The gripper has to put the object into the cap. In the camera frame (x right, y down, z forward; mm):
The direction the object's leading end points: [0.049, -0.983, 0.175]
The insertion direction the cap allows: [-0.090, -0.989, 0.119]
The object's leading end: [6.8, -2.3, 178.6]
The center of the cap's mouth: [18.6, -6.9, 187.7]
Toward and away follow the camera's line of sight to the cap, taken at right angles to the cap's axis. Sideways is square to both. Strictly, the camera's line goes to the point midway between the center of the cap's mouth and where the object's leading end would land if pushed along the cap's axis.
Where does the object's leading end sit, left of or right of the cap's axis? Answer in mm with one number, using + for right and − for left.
-11.5
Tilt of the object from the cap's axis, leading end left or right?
right
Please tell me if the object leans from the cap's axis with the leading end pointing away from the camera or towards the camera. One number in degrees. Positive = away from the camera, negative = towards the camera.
+3.9
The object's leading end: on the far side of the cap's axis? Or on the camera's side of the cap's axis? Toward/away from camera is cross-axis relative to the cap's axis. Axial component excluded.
camera's side
